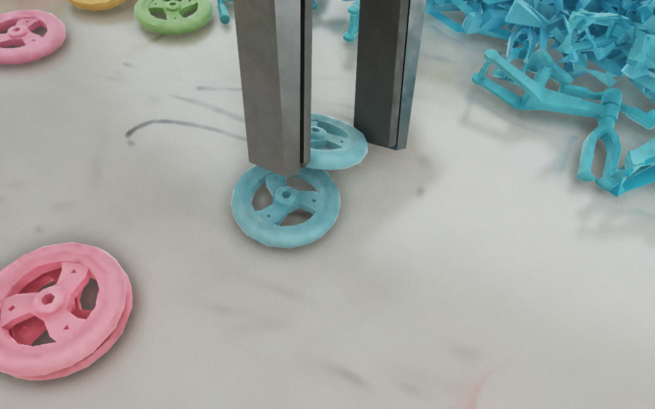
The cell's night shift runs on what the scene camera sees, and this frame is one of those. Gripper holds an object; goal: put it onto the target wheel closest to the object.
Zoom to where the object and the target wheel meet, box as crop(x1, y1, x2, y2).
crop(160, 60, 400, 300)
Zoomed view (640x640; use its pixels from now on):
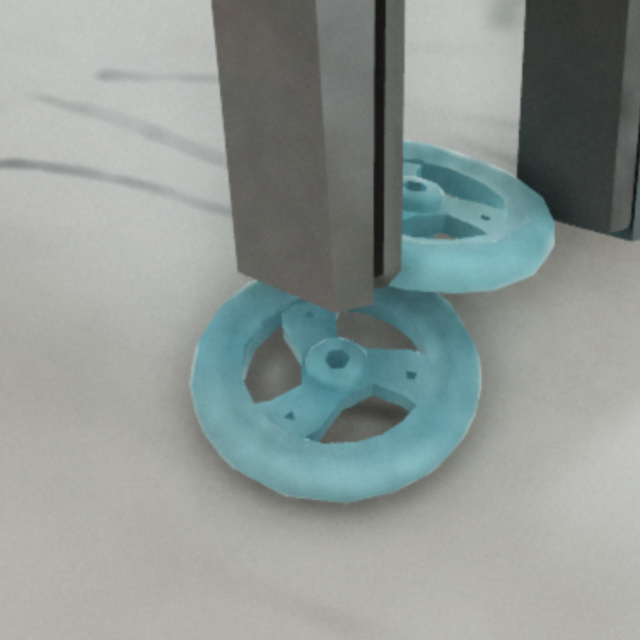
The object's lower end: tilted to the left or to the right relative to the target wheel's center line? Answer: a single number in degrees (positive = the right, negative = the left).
-8
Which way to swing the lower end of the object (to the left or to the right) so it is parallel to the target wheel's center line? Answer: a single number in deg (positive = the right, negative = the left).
8
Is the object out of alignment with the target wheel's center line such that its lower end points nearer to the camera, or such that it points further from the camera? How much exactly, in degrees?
21° nearer
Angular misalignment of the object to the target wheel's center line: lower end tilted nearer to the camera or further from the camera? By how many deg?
21° nearer
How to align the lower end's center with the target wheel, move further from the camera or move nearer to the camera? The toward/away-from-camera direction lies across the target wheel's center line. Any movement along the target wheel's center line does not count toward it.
nearer
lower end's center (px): (407, 230)
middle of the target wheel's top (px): (336, 359)
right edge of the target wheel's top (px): (479, 361)
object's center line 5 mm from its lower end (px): (415, 186)
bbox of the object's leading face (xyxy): [264, 171, 546, 301]
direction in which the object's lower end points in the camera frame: [-0.18, 0.83, 0.53]
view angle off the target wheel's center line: 37°
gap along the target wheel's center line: 7.5 mm
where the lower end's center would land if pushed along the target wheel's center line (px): (404, 277)
